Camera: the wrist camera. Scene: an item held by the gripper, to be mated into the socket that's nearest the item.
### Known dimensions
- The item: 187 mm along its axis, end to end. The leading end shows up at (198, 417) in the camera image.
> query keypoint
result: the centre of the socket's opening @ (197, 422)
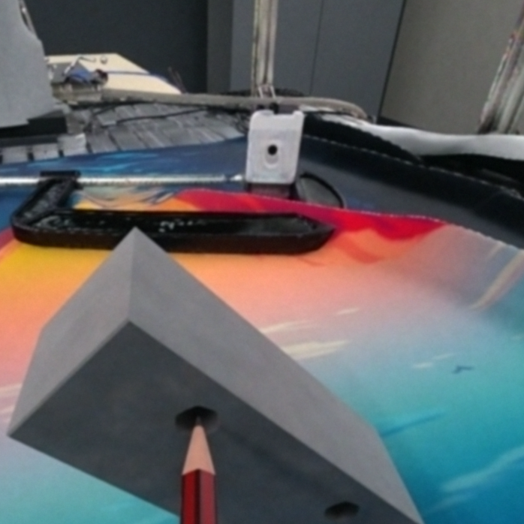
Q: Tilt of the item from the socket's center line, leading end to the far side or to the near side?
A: Far side
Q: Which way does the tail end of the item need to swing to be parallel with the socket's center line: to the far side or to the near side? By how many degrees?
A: Far side, 7°
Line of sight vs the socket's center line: 48°
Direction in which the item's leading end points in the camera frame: [0.00, -0.53, 0.85]
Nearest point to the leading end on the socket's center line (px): (198, 429)
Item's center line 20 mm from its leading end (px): (198, 485)
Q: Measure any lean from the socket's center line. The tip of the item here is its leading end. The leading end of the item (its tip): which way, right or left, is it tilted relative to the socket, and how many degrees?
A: Right, 4°
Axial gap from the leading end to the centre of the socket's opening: 2.1 mm
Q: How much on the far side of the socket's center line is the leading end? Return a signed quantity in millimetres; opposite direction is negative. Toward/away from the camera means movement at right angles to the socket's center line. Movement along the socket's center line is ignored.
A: -4.1
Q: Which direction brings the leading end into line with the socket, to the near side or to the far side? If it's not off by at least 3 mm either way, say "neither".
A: Far side
